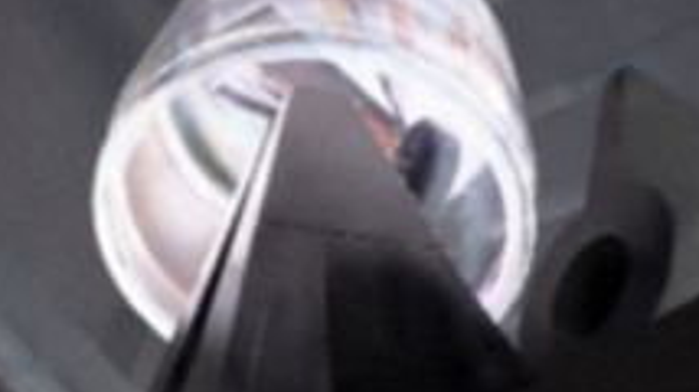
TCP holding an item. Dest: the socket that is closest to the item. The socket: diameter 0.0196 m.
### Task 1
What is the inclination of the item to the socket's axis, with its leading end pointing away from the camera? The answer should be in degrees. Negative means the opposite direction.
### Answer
5
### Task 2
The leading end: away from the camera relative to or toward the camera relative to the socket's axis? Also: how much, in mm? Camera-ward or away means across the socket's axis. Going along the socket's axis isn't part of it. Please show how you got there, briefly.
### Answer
Leading end at (431, 178), socket at (588, 287)
Gap along the axis ≈ 30.2 mm
Pushed straight in, it lands at (574, 258)
Its miss has a component of 26.2 px away from the camera
Scale that way ≈ 2.98 px/mm
Offset = 26.2 / 2.98 = 8.8 mm
So: 8.8 mm away
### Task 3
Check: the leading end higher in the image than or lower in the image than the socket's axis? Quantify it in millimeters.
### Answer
3.3 mm higher
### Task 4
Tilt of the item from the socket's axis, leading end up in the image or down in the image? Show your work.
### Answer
Leading end at (431, 178)
30 mm back along its center line: (270, 110)
If it were straight, that would be at (276, 92)
The difference has a component of 18.6 px down in the image
At about 6.23 px/mm, that's 18.6 / 6.23 = 3.0 mm
Its back end leans asin(3.0 / 30) = 6° that way, so its leading end points up in the image
So: Up
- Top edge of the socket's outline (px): (617, 235)
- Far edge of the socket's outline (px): (563, 273)
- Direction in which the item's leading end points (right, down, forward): [0.88, 0.37, 0.29]
